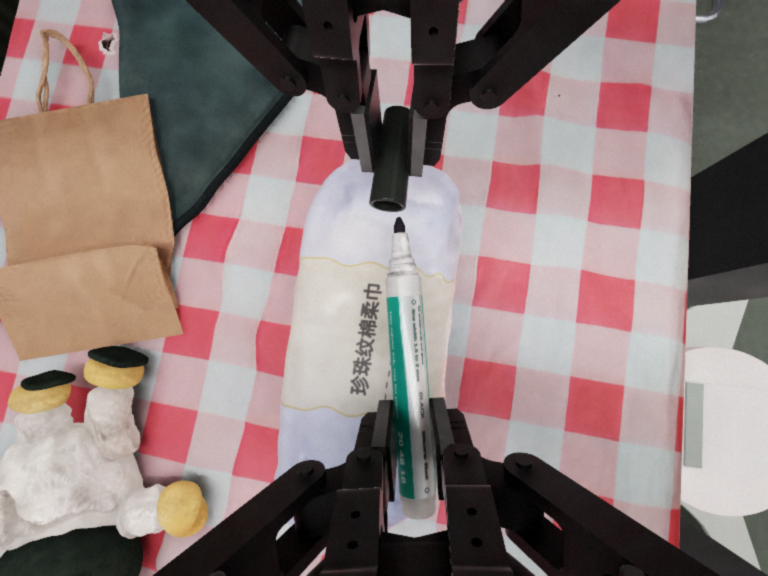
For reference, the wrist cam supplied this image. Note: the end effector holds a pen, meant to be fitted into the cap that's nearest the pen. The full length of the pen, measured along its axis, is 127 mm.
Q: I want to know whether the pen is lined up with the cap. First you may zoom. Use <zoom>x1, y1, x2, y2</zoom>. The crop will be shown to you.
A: <zoom>370, 170, 490, 290</zoom>
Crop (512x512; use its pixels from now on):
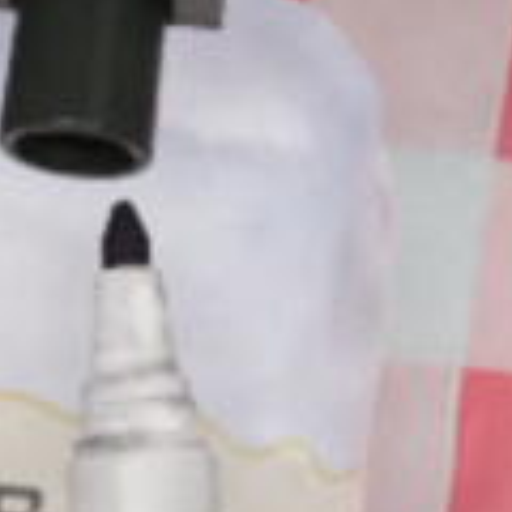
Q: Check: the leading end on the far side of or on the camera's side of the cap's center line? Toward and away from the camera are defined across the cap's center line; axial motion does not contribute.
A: Far side
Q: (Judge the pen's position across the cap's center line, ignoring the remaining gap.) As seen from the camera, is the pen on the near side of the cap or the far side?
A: far
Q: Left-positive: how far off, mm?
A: -6 mm
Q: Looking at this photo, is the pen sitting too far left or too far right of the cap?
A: It's sitting too far right.
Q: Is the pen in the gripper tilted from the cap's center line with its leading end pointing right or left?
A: Left
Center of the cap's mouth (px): [74, 153]
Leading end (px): [122, 202]
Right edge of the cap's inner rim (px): [135, 161]
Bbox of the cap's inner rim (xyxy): [13, 131, 135, 174]
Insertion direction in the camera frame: [0.12, -0.99, 0.12]
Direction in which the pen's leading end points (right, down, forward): [-0.07, -1.00, 0.06]
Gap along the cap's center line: 4 mm
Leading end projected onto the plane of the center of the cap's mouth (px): [126, 169]
